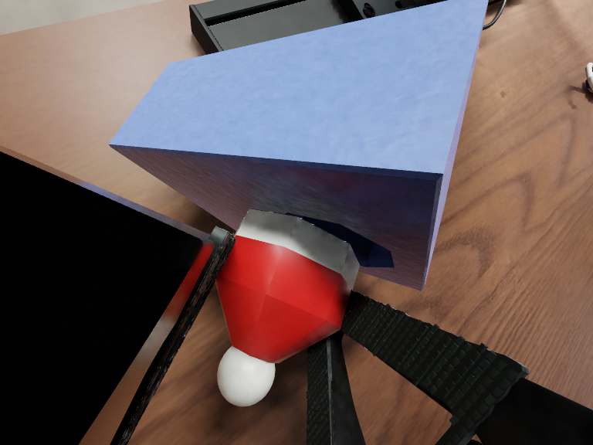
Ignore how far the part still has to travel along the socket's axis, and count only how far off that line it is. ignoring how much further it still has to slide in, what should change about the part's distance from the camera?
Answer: make it farther
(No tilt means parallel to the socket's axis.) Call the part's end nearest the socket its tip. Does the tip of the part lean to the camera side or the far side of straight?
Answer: It leans to the far side, by 5°.
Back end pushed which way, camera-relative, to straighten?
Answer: Away from the camera.
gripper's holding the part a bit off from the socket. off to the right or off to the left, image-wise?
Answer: to the left
